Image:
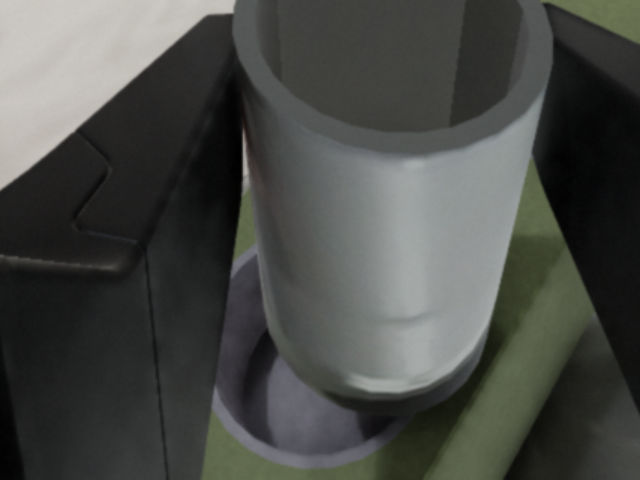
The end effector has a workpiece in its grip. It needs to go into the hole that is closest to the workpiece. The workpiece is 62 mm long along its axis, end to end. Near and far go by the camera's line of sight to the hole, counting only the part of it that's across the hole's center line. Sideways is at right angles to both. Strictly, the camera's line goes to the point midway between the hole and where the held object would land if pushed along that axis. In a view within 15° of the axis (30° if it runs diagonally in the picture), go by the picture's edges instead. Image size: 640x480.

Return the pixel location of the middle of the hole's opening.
(314, 333)
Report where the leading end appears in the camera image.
(374, 298)
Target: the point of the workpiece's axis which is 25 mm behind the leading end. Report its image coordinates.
(378, 209)
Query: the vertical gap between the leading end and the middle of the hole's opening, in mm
8
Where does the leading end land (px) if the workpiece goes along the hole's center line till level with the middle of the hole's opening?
(383, 323)
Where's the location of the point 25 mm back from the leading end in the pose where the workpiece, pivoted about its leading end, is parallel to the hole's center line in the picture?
(340, 209)
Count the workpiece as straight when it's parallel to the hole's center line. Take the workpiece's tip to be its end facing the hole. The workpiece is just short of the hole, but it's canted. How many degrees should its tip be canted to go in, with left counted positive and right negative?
-11°
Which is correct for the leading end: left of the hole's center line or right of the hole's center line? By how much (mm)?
11 mm right
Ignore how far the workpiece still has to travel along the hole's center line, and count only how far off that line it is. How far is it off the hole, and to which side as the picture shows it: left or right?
11 mm to the right
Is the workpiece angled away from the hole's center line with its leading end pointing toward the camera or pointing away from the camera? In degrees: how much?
5° away
